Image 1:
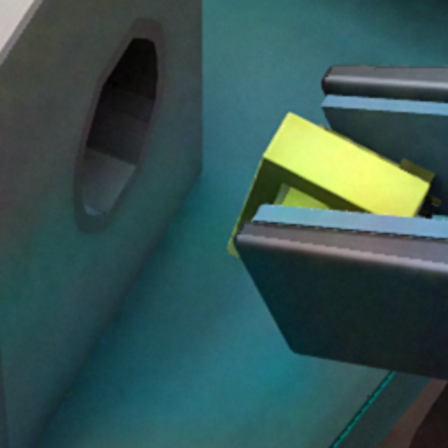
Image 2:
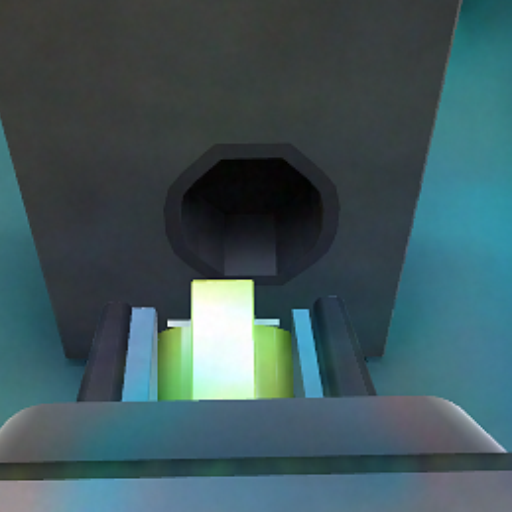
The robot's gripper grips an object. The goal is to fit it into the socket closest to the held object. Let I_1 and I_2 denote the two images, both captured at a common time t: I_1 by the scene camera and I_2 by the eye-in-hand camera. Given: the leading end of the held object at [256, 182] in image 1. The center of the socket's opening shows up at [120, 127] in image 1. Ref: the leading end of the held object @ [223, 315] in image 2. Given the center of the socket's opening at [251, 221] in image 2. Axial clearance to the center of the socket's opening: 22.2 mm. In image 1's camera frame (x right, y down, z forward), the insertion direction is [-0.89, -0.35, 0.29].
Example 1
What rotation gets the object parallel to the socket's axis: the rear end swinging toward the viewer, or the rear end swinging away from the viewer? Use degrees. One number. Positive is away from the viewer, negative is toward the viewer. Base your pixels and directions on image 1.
-10
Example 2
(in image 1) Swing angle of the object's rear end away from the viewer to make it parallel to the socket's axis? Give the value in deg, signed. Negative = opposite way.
-10
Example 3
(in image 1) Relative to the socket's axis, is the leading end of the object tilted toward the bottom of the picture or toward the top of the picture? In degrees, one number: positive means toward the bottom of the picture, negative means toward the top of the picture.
-6
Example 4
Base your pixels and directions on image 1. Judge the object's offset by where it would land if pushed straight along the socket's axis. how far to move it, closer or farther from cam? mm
farther, 7.6 mm
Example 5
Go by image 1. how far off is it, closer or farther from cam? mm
closer, 7.6 mm
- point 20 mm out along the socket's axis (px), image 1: [255, 180]
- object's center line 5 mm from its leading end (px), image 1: [290, 200]
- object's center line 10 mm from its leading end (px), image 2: [224, 384]
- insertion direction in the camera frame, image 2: [0.01, -0.81, 0.59]
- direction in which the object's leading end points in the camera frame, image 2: [0.00, -0.91, 0.42]
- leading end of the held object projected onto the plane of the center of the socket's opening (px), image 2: [223, 195]
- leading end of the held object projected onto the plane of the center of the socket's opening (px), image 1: [104, 123]
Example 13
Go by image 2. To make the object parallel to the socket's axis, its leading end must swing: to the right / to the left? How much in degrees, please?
0°
